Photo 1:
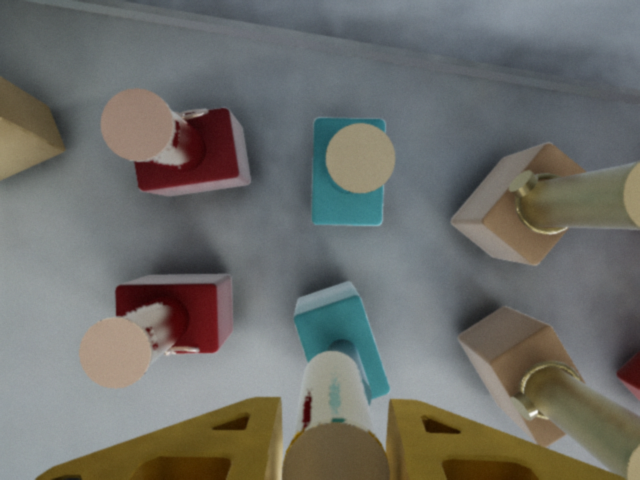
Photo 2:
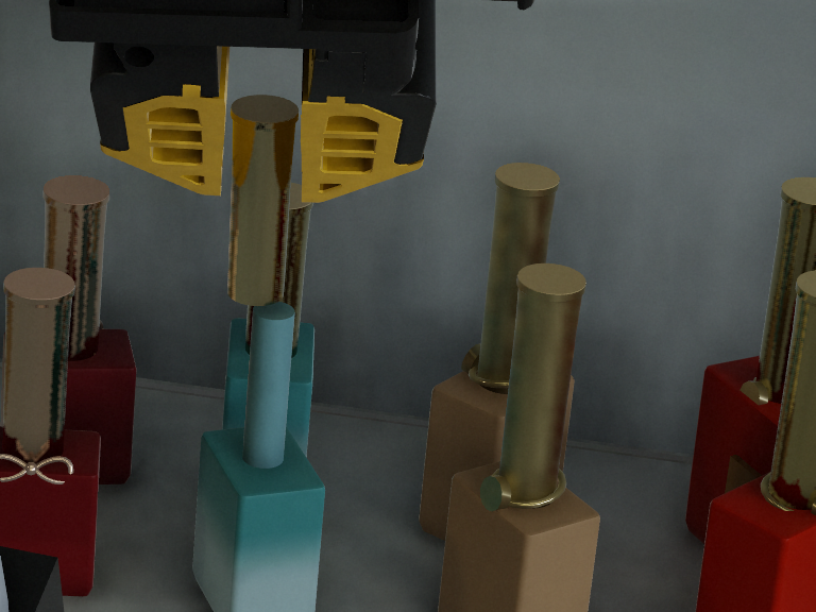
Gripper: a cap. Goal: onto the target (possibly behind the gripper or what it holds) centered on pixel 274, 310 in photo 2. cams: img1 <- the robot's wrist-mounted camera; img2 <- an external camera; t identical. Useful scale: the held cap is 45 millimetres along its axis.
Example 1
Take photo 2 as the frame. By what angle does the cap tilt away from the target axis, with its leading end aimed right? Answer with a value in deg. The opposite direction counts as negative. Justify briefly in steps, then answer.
Leading end at (255,293)
30 mm back along its center line: (261,170)
If it were straight, that would be at (264,170)
The difference has a component of 2.8 px left
At about 4.6 px/mm, that's 2.8 / 4.6 = 0.6 mm
Its rear end leans asin(0.6 / 30) = 1° that way, so its leading end points right
Final answer: +1
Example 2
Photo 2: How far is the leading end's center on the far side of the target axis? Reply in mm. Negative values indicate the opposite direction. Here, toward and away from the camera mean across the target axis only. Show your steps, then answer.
Photo 2: leading end at (255,293), target at (274,310)
Photo 1: leading end at (332,379), target at (350,396)
Let g be the gap along the axis, d the offset away from photo 2's camera, and s the offset to the right in photo 2
s ≈ -4.3 mm
In photo 2 it looks 3.5 mm out along the axis: 0.89 g + 0.45 d = 3.5
In photo 1 it looks -4.3 mm out along the axis: 0.31 g - 0.92 d + 0.22 s = -4.3
Solving: g = 1.8 mm, d = 4.2 mm
Final answer: +4.2
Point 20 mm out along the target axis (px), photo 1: (358,430)
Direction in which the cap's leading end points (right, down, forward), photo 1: [0.01, -0.04, 1.00]
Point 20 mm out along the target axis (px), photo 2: (280,228)
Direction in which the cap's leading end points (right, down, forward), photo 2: [-0.07, 0.89, 0.46]
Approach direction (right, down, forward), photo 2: [-0.09, 0.89, 0.45]
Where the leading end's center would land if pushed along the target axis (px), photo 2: (255,300)
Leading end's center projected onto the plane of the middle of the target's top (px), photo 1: (331,377)
